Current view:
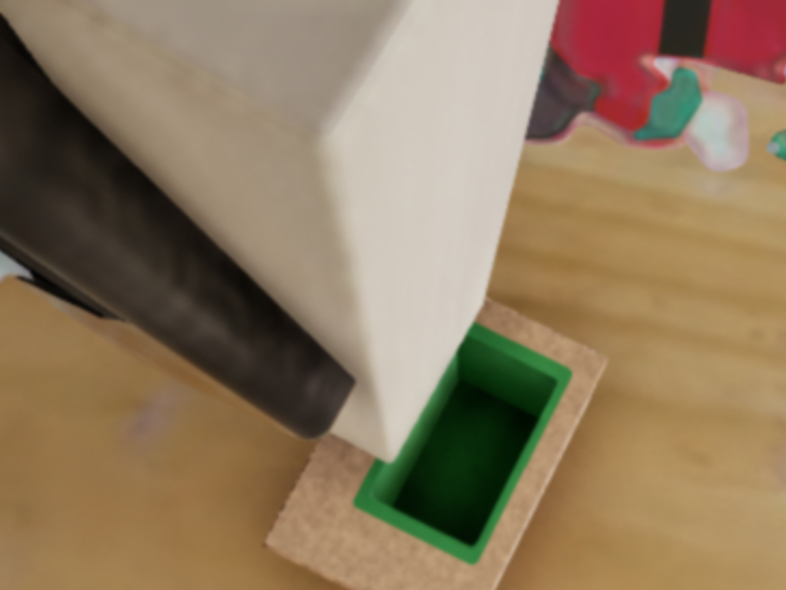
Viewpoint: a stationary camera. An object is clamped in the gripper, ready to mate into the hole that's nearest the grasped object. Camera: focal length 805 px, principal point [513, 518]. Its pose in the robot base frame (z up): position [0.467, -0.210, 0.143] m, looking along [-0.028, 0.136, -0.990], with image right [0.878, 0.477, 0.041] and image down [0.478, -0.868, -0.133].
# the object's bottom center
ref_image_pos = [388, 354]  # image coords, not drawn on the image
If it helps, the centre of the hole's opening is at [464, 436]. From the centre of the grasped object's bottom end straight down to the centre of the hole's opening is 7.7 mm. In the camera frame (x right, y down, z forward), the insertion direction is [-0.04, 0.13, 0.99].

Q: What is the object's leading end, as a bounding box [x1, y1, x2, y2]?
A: [288, 244, 484, 466]
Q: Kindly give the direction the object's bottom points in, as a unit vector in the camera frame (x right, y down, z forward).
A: [-0.12, 0.07, 0.99]
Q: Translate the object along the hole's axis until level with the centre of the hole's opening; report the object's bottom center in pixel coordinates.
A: [394, 373]
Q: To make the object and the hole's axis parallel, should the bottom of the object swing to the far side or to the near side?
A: near side
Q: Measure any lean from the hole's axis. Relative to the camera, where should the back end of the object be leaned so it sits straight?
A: Away from the camera
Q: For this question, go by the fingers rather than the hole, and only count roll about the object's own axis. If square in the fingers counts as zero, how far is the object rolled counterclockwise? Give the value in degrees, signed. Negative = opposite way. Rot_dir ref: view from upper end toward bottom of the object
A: -1
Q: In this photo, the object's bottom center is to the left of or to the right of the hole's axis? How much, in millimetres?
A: left, 7.2 mm
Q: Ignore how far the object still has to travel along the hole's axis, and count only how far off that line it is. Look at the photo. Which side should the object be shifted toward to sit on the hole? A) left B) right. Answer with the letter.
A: B
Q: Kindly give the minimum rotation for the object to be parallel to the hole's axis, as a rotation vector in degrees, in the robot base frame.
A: [-1, -6, 0]
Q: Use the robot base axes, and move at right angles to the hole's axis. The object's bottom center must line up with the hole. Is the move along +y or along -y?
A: -y
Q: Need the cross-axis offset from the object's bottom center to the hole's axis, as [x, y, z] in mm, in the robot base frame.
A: [12.6, -3.2, 0.0]
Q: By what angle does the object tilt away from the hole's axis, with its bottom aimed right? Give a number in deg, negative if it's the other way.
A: -4
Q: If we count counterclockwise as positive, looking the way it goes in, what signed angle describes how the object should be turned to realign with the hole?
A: 2°
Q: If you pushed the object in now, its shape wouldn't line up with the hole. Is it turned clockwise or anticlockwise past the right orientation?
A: It's turned clockwise past it.
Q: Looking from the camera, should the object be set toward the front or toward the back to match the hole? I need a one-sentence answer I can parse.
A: It should be set toward the front.
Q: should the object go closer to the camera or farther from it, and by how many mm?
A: closer to the camera, 10.8 mm
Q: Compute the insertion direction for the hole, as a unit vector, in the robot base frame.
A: [0.00, 0.00, -1.00]
